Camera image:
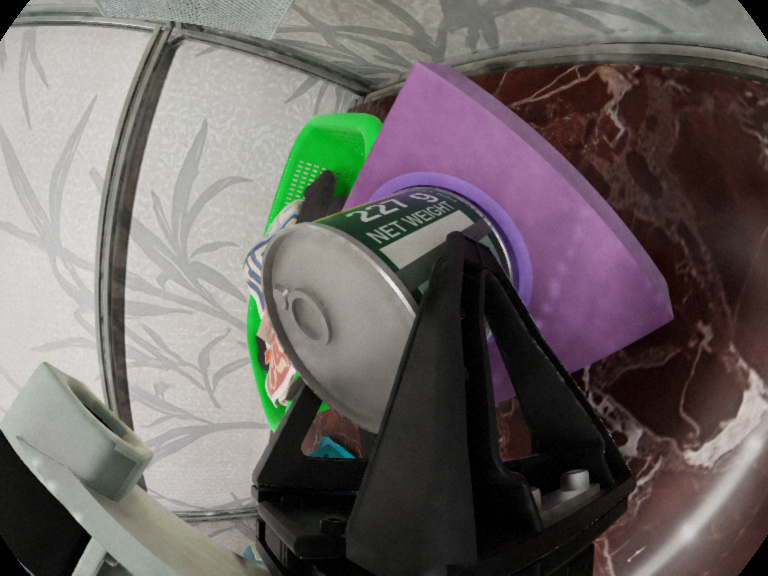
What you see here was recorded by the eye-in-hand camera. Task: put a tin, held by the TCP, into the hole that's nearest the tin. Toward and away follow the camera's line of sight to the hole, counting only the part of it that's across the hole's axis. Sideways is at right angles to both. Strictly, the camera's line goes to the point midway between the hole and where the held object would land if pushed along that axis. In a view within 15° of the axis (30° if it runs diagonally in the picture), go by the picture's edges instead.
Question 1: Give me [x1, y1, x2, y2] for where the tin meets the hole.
[200, 50, 600, 450]
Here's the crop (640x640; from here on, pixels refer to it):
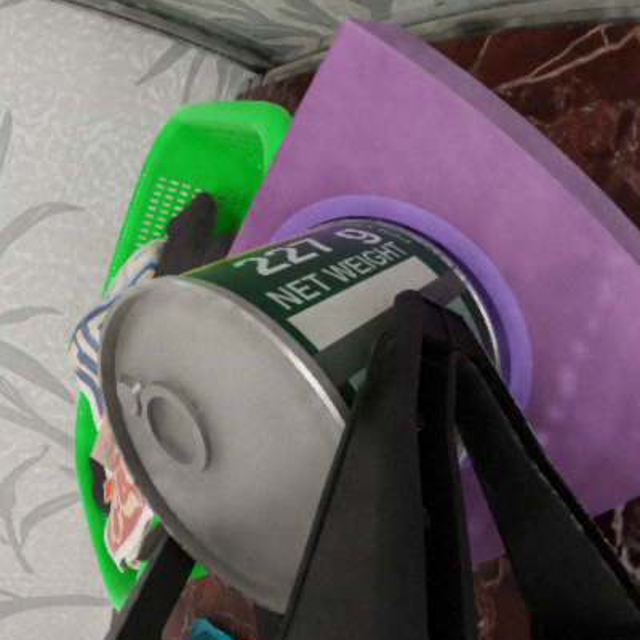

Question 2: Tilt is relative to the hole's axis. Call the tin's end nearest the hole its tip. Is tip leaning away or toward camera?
away

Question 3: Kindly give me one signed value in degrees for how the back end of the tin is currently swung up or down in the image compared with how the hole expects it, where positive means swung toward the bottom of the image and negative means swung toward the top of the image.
-6°

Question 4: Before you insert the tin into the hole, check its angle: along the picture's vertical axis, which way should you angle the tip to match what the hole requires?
Up

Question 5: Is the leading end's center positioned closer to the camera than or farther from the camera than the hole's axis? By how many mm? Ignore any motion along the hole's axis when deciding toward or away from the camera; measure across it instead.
closer, 4.1 mm

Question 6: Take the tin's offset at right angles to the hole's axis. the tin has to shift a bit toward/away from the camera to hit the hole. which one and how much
away, 4.1 mm
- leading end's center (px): x=369, y=355
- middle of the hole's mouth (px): x=377, y=349
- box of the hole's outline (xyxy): [268, 216, 510, 459]
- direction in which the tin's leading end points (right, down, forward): [0.61, -0.40, 0.68]
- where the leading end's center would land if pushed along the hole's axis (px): x=383, y=341
